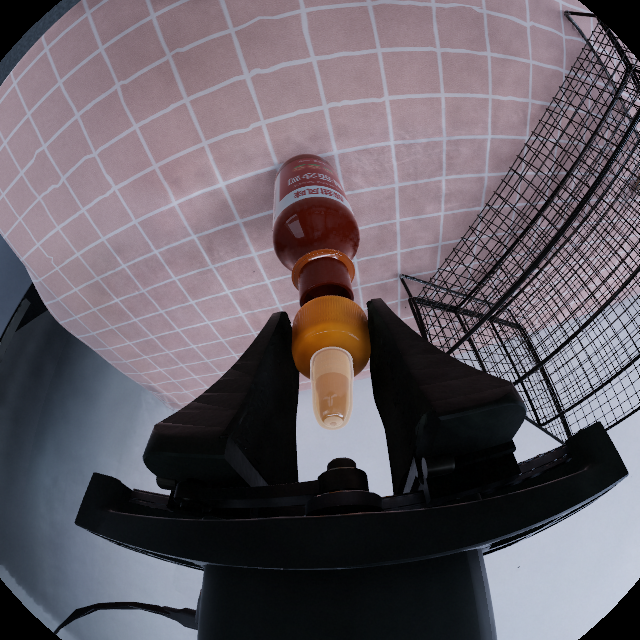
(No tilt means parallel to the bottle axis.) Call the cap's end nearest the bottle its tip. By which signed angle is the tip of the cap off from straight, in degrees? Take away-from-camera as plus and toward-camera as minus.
+17°
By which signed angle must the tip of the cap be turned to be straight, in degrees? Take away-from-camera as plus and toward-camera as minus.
-17°
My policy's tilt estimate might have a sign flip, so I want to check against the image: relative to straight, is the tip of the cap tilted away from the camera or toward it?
The tip is tilted away from the camera.
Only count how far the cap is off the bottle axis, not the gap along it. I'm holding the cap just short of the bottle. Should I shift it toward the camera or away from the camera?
I should shift it toward the camera.
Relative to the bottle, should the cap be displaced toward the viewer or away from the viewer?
Toward the viewer
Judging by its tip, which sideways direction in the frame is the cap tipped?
Right
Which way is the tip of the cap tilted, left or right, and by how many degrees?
Right, 3 degrees
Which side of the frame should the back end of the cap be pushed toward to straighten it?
Right
